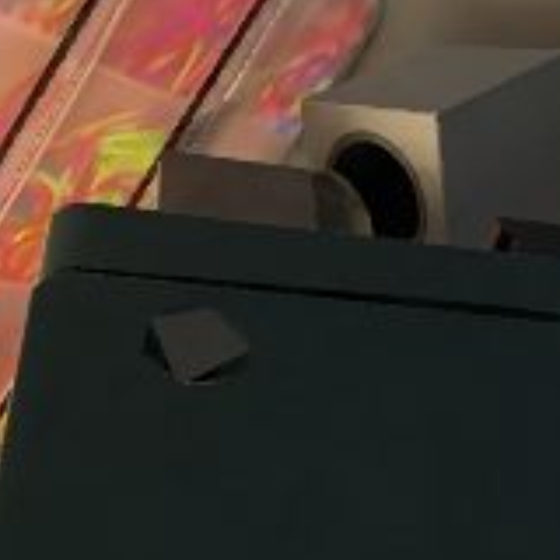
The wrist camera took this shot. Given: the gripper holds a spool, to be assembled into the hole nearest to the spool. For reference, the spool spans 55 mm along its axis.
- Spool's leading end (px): [332, 222]
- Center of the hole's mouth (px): [373, 199]
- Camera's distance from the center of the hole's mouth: 18.3 cm
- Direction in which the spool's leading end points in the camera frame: [0.66, -0.38, 0.64]
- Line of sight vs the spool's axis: 49 degrees
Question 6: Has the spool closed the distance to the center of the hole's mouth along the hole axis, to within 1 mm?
No
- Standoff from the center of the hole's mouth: 6.7 mm
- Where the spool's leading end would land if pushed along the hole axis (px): [356, 209]
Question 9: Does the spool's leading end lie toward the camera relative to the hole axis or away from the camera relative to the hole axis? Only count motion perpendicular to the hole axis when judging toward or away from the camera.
Away
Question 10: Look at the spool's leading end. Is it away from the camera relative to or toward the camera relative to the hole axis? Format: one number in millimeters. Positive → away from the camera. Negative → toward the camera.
5.3
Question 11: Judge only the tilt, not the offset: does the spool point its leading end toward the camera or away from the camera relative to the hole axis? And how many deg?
Toward, 1 degree
